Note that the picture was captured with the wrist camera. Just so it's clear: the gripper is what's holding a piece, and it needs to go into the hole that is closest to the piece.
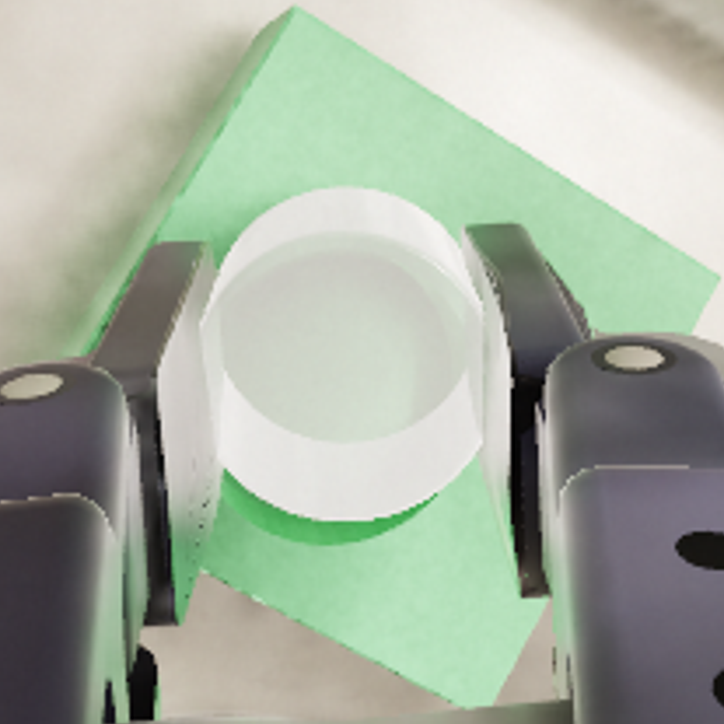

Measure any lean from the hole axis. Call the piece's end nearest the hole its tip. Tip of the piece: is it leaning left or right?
Right.

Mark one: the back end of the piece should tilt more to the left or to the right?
right

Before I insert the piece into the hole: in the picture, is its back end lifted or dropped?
Dropped

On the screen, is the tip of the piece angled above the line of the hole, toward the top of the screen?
Yes

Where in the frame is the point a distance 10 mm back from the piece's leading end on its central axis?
[345, 351]

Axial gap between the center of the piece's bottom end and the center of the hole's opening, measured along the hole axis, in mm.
4.9 mm

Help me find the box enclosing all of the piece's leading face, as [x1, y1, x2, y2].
[212, 187, 478, 442]

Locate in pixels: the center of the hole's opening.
[337, 396]

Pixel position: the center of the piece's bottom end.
[345, 317]

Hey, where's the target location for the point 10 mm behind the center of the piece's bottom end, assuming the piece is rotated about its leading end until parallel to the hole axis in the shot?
[365, 332]

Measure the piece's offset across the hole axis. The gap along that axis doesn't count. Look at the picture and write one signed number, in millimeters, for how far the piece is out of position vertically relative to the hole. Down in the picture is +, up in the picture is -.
-9.8 mm

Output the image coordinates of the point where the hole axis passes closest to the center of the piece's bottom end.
[346, 406]

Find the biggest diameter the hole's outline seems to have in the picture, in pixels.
300

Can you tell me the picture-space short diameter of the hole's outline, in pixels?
283

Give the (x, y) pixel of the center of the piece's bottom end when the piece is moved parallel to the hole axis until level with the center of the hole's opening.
[337, 310]

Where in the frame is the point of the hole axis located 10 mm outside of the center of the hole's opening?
[355, 418]
